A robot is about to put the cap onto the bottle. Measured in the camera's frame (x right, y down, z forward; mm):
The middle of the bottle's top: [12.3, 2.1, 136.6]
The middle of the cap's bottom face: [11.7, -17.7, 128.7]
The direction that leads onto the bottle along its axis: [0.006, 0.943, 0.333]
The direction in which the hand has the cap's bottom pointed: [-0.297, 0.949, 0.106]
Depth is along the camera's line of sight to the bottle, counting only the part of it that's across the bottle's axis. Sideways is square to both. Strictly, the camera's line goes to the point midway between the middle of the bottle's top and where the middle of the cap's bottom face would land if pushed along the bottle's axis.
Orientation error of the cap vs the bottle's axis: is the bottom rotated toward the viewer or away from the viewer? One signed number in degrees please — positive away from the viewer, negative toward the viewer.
-14.7
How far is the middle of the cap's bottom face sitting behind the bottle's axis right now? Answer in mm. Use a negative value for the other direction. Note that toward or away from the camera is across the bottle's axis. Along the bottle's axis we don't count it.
-1.0
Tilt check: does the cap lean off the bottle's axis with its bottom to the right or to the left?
Left
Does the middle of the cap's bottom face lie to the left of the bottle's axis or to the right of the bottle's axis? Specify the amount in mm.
Left, 0.4 mm
